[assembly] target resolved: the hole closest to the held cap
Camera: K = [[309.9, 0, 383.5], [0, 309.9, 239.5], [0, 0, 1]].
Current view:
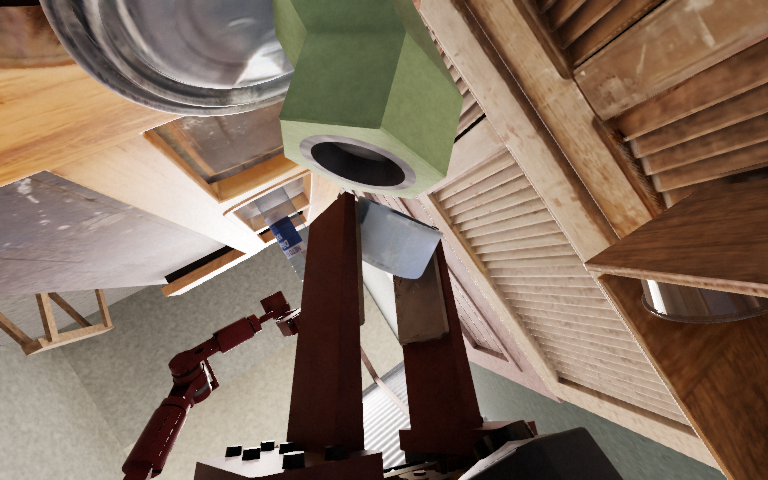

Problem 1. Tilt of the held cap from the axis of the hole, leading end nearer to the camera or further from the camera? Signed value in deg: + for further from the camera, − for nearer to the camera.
-18

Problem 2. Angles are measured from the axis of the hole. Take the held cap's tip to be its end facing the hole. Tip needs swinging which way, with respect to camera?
Away from the camera.

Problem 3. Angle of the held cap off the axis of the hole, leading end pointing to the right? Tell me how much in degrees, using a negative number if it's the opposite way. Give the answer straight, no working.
+9

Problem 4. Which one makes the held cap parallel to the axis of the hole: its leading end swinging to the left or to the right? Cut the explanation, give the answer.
Left
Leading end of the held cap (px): (401, 214)
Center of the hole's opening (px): (358, 167)
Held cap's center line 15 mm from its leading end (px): (383, 253)
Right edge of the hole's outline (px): (404, 179)
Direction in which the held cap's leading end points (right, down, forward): [0.40, -0.90, -0.14]
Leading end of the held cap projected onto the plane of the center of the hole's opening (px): (409, 182)
